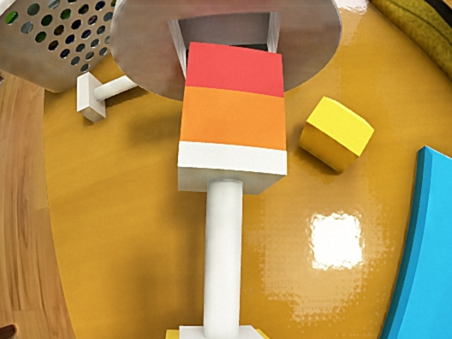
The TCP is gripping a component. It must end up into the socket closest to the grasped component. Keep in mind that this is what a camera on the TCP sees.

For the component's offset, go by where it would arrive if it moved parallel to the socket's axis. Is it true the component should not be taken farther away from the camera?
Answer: Yes

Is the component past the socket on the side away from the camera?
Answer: Yes

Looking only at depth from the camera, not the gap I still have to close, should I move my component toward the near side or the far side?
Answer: Toward the near side.

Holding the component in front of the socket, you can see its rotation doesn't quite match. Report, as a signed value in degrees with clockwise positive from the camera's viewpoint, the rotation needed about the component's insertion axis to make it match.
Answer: -12 degrees

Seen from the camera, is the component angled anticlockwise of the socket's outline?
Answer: No

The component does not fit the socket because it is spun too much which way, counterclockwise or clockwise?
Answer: clockwise

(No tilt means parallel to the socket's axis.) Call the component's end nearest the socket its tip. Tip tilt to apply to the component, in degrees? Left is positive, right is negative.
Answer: +6°

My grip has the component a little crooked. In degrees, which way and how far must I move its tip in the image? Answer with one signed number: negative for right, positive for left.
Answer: 6°
